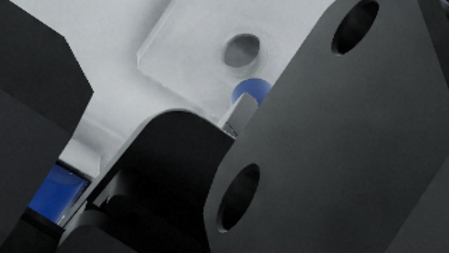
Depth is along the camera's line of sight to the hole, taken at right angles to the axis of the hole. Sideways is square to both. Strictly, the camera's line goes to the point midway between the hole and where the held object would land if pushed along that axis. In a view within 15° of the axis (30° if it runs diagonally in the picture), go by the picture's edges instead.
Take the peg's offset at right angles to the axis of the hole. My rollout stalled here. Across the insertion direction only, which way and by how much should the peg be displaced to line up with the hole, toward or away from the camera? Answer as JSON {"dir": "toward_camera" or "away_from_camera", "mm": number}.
{"dir": "toward_camera", "mm": 6.7}
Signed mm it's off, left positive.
5.3 mm
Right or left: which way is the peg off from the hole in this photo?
It's off to the left.
